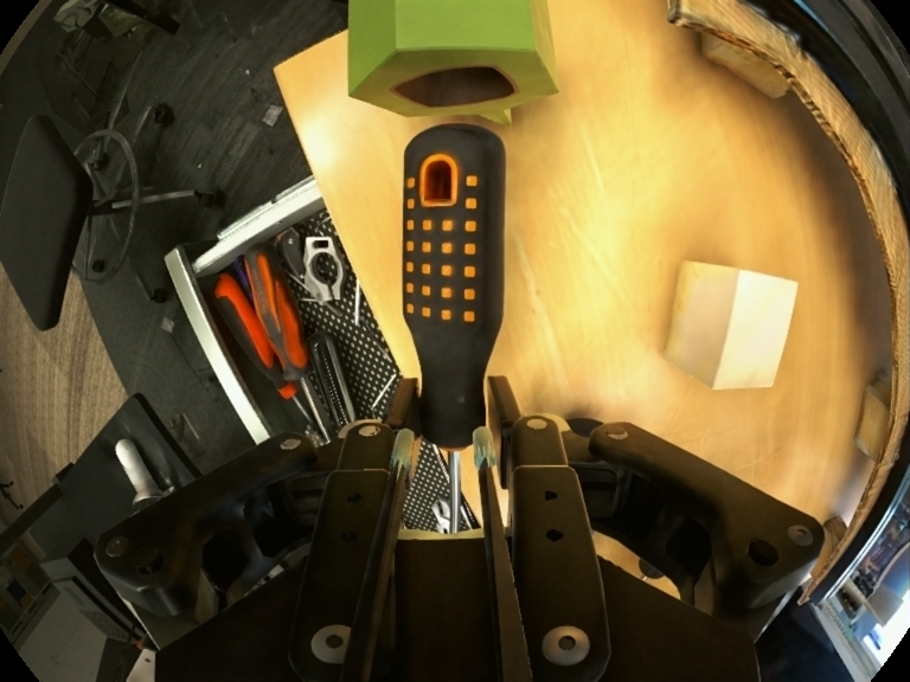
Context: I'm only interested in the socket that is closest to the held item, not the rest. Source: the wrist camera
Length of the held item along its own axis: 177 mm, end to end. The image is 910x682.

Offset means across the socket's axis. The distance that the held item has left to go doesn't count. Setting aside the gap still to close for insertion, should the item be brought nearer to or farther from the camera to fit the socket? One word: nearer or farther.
nearer

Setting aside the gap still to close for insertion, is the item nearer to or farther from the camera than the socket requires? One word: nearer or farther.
farther

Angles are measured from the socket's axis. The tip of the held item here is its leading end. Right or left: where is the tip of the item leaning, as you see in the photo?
right
